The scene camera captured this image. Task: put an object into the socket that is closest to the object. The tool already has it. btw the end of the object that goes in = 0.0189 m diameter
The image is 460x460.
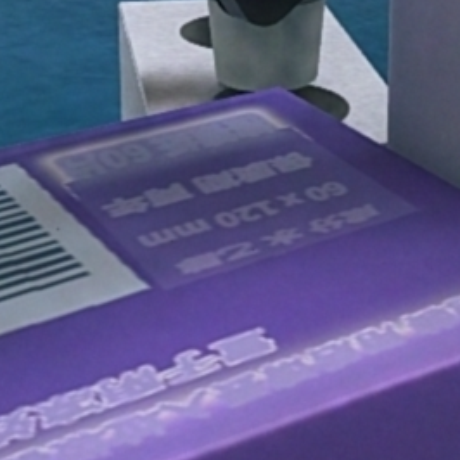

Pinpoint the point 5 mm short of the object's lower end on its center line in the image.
(266, 47)
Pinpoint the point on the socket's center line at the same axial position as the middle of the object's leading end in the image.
(279, 90)
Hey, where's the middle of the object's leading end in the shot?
(266, 76)
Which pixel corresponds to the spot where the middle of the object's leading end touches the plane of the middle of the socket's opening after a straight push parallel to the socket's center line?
(266, 92)
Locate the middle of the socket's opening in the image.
(278, 106)
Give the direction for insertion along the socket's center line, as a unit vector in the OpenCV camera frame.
[-0.01, 0.93, 0.37]
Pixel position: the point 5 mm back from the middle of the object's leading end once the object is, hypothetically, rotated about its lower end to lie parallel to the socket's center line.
(267, 48)
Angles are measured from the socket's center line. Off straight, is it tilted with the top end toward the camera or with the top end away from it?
Top away
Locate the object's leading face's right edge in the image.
(318, 76)
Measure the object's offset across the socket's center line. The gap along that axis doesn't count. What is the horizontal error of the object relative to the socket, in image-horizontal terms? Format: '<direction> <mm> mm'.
left 2 mm
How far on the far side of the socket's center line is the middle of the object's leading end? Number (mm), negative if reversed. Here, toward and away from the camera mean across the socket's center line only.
6
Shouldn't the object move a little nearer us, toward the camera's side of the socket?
Yes
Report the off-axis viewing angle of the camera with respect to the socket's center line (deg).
68
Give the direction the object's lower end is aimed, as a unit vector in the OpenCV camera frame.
[0.02, 0.95, 0.32]
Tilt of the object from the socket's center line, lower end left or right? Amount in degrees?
1° right
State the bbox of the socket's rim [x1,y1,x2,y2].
[207, 81, 350, 133]
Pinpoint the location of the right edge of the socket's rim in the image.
(350, 107)
